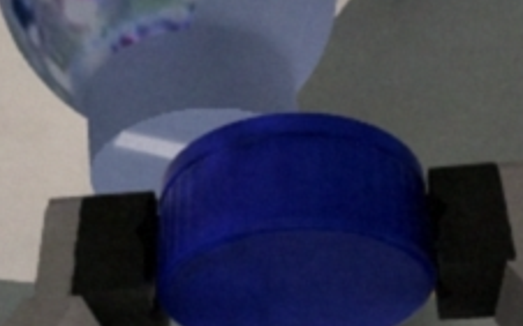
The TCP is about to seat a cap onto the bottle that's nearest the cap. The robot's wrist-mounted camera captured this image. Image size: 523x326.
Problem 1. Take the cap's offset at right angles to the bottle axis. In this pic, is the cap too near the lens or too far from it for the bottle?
Too near
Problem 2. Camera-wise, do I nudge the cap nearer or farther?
farther
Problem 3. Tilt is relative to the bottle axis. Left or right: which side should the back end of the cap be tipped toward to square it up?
Right
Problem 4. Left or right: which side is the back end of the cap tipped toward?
Left
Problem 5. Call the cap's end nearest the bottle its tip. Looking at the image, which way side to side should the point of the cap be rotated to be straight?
Left
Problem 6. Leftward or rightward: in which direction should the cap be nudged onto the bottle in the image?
Leftward
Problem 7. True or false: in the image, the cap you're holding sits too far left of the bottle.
False
